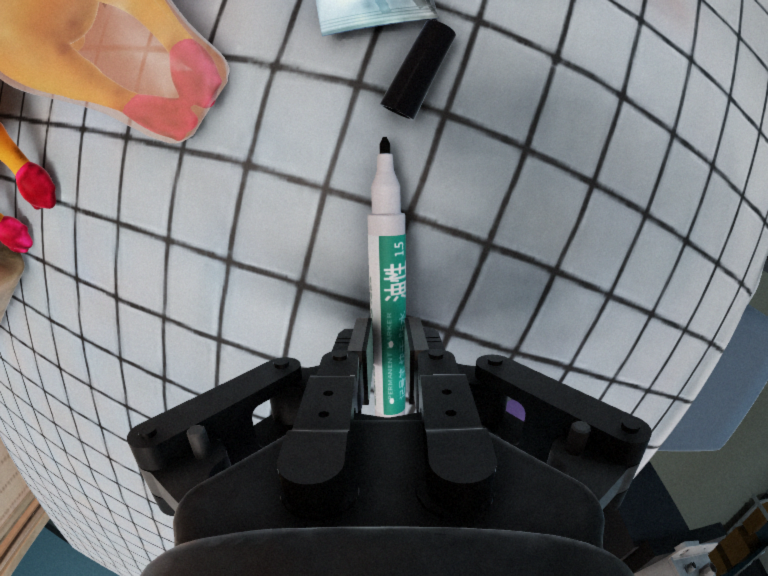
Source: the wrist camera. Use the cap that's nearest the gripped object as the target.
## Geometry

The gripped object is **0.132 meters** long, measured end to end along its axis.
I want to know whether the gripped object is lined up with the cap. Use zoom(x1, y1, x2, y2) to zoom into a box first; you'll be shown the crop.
zoom(320, 80, 470, 230)
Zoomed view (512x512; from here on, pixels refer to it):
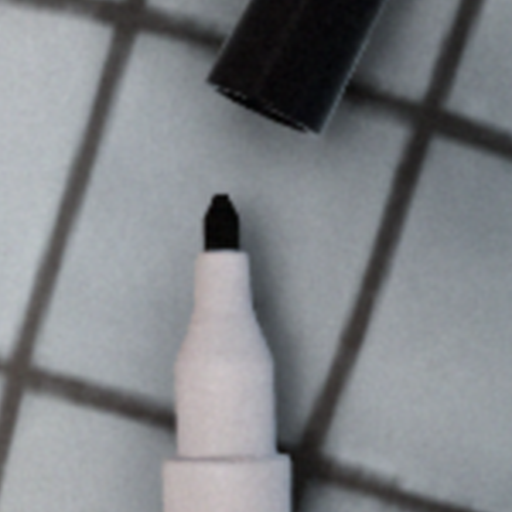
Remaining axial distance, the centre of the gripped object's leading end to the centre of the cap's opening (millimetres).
11.2 mm
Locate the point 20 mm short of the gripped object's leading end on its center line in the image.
(224, 361)
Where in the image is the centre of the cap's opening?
(261, 110)
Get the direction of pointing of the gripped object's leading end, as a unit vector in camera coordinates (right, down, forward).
[-0.02, -0.96, -0.27]
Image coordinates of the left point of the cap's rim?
(215, 88)
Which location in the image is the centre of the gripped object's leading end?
(220, 194)
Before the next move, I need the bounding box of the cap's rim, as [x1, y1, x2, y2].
[216, 88, 307, 132]
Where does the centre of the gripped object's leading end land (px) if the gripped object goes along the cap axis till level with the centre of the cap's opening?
(262, 110)
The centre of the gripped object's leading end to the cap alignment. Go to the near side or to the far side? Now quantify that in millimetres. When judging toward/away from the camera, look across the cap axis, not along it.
Can't tell exactly from this view: probably between 2.0 mm to the near side and 17.0 mm to the far side. A closer look or another angle would help.
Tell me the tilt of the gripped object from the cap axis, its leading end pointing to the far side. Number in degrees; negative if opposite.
9
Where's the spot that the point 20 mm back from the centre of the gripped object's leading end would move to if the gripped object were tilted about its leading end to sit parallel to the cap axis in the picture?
(147, 344)
